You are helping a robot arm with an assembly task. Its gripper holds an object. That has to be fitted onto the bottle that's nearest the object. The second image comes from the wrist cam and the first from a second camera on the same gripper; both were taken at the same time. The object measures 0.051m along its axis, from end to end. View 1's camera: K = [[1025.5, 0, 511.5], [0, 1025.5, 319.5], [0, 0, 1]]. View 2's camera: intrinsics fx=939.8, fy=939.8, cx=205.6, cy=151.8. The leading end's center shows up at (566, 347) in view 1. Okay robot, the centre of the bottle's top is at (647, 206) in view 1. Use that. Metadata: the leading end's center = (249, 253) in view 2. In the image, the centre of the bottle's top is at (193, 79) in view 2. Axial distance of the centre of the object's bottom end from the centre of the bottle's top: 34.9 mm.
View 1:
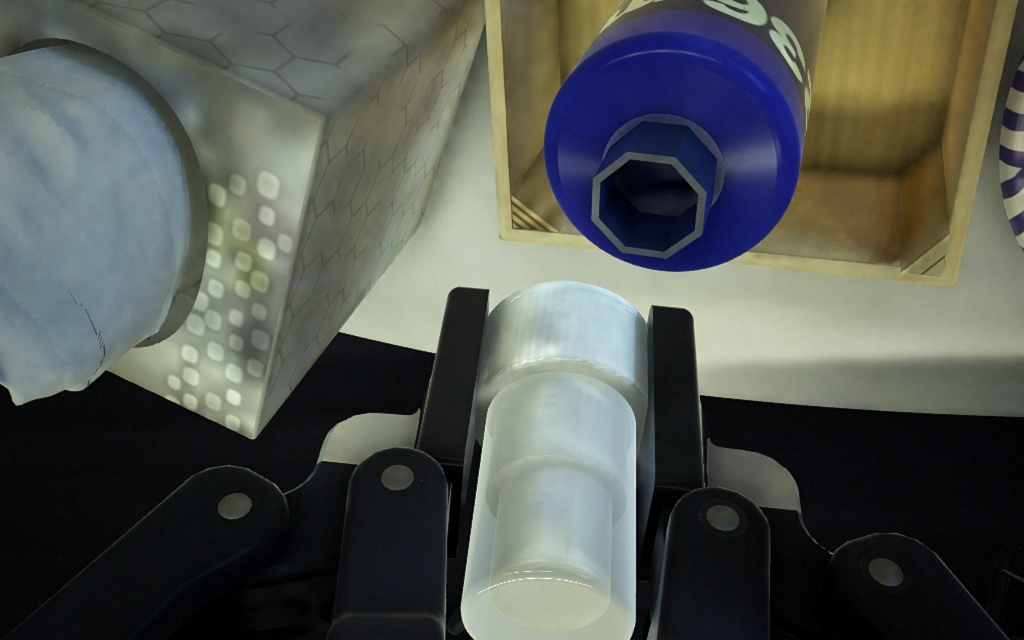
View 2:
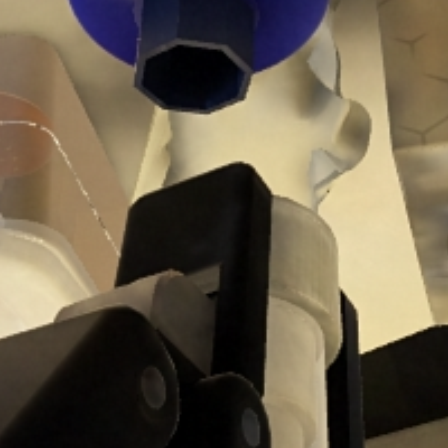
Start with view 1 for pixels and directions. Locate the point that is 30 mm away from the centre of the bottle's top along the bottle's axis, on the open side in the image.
(611, 291)

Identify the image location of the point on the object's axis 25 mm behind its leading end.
(558, 465)

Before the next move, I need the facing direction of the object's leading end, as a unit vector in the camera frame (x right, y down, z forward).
[0.09, -0.65, 0.75]

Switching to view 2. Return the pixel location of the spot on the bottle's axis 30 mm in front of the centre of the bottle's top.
(185, 225)

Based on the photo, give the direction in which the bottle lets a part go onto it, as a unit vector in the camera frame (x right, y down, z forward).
[0.03, -0.83, 0.56]

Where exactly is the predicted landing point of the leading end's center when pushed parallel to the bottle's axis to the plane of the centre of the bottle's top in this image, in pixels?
(251, 79)

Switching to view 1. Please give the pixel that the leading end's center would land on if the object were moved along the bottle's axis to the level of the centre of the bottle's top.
(612, 243)

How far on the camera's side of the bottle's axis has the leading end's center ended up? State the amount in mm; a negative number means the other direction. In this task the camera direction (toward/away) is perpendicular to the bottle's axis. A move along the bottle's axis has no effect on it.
-10

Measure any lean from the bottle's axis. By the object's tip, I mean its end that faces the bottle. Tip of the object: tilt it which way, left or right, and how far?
13° to the right

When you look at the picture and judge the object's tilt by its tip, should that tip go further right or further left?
The tip should go further right.

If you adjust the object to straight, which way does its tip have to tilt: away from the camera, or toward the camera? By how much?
Away from the camera, 3 degrees

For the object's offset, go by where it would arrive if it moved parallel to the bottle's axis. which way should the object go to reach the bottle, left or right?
right

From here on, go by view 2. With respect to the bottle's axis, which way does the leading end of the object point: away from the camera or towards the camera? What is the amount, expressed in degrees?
14 degrees away

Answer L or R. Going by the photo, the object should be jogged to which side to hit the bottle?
L

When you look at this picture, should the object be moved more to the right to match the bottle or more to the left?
left

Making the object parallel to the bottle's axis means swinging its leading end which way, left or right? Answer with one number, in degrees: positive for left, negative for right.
1
